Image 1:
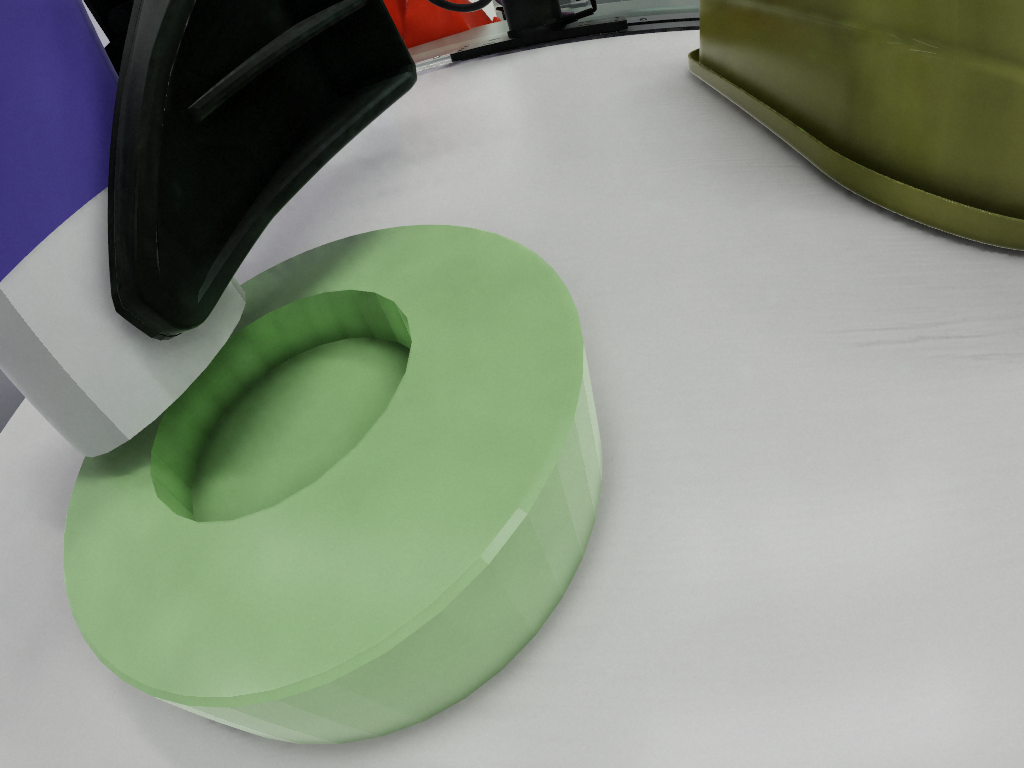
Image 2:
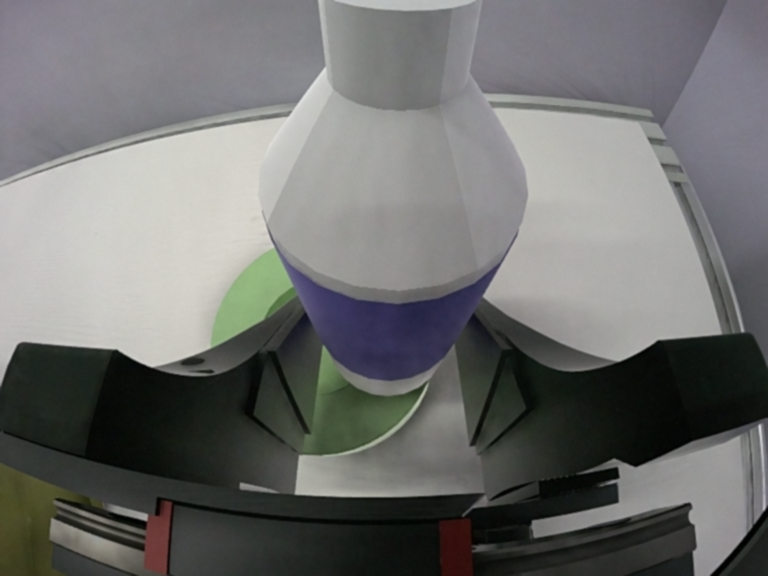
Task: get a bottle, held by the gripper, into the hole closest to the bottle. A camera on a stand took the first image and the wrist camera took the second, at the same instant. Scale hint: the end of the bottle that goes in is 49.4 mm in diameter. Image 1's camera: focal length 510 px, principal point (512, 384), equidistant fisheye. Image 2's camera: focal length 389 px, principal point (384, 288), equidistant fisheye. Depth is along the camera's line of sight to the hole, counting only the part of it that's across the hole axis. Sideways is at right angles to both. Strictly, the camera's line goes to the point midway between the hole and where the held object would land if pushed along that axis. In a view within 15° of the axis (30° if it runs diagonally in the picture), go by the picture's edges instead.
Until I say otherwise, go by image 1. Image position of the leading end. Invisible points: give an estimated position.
(154, 363)
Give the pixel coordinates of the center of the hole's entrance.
(267, 386)
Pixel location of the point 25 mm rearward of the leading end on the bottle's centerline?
(83, 271)
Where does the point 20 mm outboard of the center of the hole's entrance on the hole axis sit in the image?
(206, 296)
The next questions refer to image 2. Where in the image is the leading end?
(387, 337)
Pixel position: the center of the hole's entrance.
(316, 334)
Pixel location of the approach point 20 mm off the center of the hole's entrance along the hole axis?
(304, 319)
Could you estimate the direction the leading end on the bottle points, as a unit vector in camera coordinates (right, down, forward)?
[0.00, 0.41, 0.91]
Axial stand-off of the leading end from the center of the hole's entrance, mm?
6.1 mm
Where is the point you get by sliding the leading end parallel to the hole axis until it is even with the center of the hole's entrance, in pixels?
(388, 341)
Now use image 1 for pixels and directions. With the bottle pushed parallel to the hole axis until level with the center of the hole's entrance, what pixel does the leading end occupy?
(170, 384)
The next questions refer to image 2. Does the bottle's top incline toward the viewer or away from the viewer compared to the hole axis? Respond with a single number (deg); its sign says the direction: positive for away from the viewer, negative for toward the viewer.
-2
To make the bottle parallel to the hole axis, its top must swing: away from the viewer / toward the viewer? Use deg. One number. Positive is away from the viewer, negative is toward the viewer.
2
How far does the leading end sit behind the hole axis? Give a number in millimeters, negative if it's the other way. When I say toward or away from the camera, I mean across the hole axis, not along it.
-18.1
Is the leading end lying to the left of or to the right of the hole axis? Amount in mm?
27.0 mm right
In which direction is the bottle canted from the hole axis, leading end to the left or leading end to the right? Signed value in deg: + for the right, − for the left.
-4
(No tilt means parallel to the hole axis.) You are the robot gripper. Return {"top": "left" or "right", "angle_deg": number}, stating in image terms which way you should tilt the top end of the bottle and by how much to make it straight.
{"top": "left", "angle_deg": 4}
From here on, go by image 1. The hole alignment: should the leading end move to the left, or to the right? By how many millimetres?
14.8 mm right
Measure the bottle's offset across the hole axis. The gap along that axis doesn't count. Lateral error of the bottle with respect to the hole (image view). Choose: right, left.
Left
